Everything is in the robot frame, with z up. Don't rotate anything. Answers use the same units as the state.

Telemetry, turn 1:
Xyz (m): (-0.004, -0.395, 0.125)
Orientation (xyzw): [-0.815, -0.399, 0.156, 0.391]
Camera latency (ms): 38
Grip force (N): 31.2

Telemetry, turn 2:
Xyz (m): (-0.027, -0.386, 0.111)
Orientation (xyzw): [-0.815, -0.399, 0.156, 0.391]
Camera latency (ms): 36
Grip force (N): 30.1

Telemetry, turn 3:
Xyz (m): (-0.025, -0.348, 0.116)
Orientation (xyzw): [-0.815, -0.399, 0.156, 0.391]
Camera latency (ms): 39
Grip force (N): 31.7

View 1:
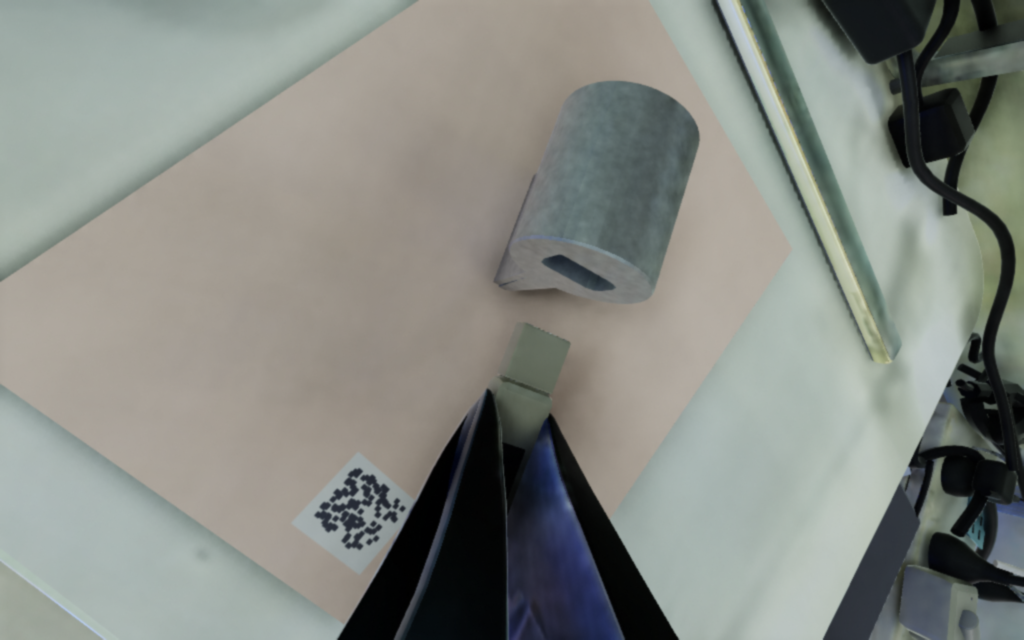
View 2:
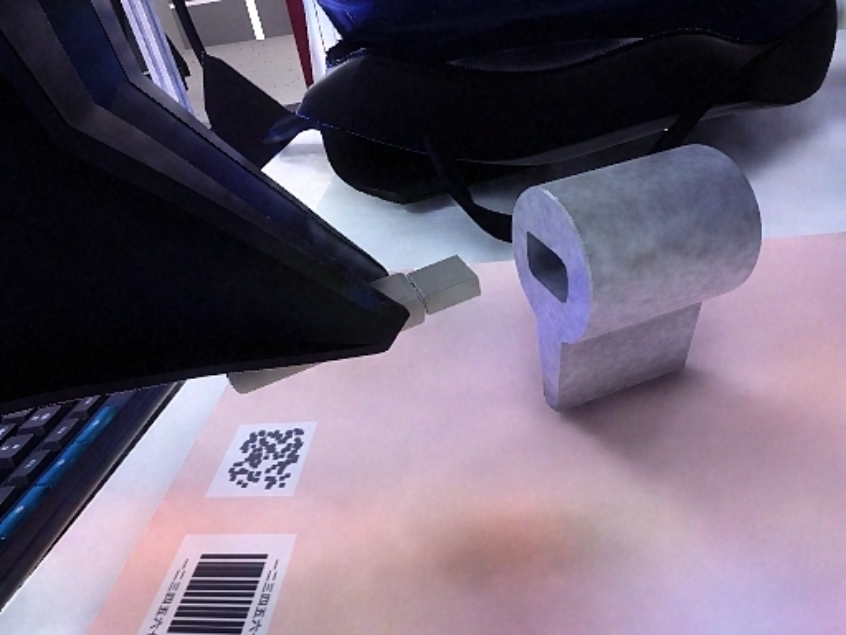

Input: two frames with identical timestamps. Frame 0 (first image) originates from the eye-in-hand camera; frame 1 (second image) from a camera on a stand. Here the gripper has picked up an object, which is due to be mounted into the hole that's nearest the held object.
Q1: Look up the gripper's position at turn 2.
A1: (-0.027, -0.386, 0.111)
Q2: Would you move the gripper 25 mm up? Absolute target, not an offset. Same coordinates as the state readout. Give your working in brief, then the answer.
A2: Now at (-0.025, -0.348, 0.116)
Move by (0.000, 0.000, 0.025)
x: -0.025 + 0.000 = -0.025
y: -0.348 + 0.000 = -0.348
z: 0.116 + 0.025 = 0.141
Final answer: (-0.025, -0.348, 0.141)
